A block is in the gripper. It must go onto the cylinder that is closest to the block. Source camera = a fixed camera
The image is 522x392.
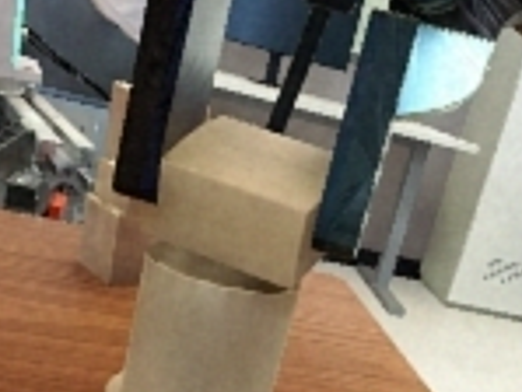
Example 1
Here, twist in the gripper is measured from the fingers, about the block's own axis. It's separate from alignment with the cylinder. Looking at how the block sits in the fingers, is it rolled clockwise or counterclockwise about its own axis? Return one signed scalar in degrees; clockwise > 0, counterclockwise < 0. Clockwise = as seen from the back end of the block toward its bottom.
+10
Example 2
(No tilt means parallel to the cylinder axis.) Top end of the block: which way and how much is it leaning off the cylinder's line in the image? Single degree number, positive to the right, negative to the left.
-3°
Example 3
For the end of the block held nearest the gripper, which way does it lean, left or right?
left
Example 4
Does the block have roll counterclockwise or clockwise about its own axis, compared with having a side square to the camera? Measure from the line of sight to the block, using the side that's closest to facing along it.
Clockwise
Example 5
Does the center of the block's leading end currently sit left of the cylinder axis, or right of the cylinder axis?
Right
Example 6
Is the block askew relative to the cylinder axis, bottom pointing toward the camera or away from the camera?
Away
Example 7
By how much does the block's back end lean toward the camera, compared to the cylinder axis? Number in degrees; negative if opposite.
+14
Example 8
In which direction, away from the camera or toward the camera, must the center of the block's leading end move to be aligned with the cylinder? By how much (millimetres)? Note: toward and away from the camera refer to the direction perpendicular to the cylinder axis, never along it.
Can't tell exactly from this view: somewhere between 10.0 mm toward and 2.0 mm away. A closer look or another angle would help.
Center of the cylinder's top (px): [226, 263]
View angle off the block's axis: 64°
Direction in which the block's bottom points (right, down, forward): [-0.21, 0.80, 0.56]
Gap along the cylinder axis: 6.2 mm
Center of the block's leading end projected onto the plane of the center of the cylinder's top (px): [240, 264]
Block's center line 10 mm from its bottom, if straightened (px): [260, 178]
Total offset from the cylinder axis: 3.3 mm
